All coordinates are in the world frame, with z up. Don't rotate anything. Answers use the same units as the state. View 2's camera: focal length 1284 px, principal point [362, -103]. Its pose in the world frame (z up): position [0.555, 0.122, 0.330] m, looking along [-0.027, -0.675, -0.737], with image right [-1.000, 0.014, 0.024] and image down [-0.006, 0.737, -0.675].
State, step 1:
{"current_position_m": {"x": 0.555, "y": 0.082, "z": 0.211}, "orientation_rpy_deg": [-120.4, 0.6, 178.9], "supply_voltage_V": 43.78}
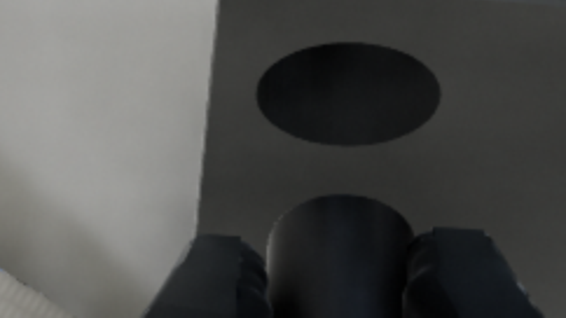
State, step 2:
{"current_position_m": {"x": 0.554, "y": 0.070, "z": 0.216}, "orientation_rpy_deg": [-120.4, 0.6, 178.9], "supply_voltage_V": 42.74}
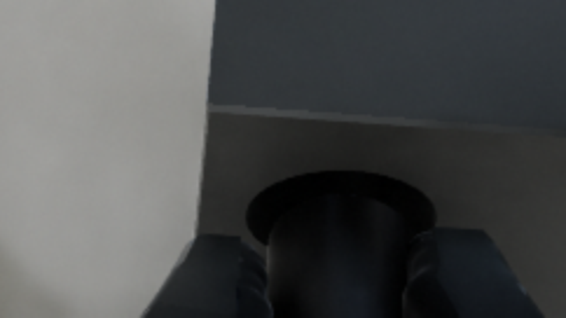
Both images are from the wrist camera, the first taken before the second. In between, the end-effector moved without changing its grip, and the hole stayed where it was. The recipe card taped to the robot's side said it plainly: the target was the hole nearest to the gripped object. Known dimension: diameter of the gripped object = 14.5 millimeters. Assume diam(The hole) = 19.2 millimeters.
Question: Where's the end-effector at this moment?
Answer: {"x": 0.554, "y": 0.070, "z": 0.216}

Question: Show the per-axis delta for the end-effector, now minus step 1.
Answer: {"x": -0.001, "y": -0.012, "z": 0.005}

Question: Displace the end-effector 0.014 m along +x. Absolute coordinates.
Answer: {"x": 0.568, "y": 0.070, "z": 0.216}

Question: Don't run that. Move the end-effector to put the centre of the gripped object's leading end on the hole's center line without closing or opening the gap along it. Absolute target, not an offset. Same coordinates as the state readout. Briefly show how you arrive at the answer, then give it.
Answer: Now at {"x": 0.554, "y": 0.070, "z": 0.216}
Move by {"x": 0.000, "y": 0.000, "z": -0.002}
x: 0.554 + 0.000 = 0.554
y: 0.070 + 0.000 = 0.070
z: 0.216 - 0.002 = 0.214
=> {"x": 0.554, "y": 0.070, "z": 0.214}
